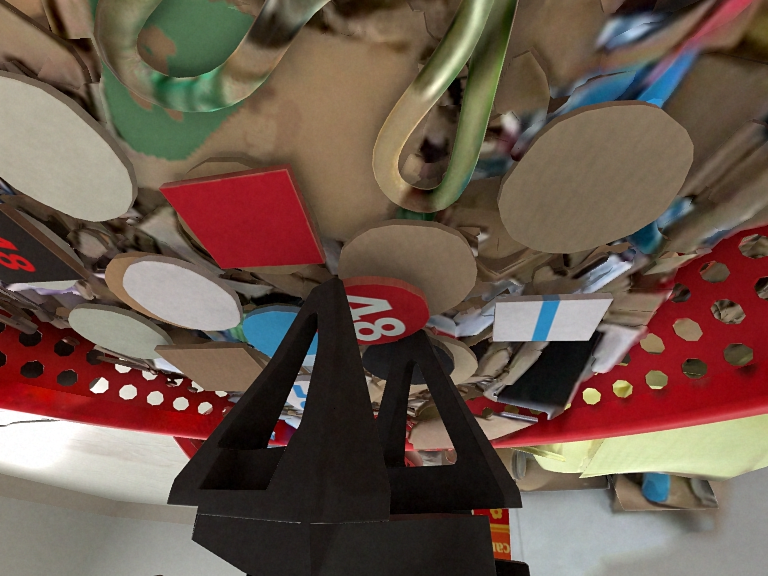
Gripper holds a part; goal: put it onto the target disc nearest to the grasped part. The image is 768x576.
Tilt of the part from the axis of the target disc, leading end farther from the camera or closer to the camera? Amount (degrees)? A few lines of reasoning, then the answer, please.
Leading end at x=367, y=311
10 mm back along its center line: x=367, y=330
If it were straight, that would be at x=364, y=329
The difference has a component of 1.4 px farther from the camera
At about 1.26 px/mm, that's 1.4 / 1.26 = 1.1 mm
Its tail end leans asin(1.1 / 10) = 6° that way, so its leading end points closer to the camera
Answer: 6° closer
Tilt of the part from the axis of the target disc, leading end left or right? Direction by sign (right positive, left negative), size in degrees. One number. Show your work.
Leading end at x=367, y=311
10 mm back along its center line: x=367, y=330
If it were straight, that would be at x=364, y=329
The difference has a component of 2.7 px right
At about 2.28 px/mm, that's 2.7 / 2.28 = 1.2 mm
Its tail end leans asin(1.2 / 10) = 7° that way, so its leading end points left
Answer: -7
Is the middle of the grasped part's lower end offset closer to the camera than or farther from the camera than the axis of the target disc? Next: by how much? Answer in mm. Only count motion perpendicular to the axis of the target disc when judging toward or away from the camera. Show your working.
Leading end at x=367, y=311, target disc at x=406, y=279
Gap along the axis ≈ 7.9 mm
Pushed straight on, it lands at x=369, y=297
Its miss has a component of 22.3 px farther from the camera
Scale that way ≈ 1.44 px/mm
Offset = 22.3 / 1.44 = 15.5 mm
Answer: 15.5 mm farther
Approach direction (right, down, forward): [0.09, -0.75, 0.65]
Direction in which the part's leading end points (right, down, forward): [-0.02, -0.83, 0.56]
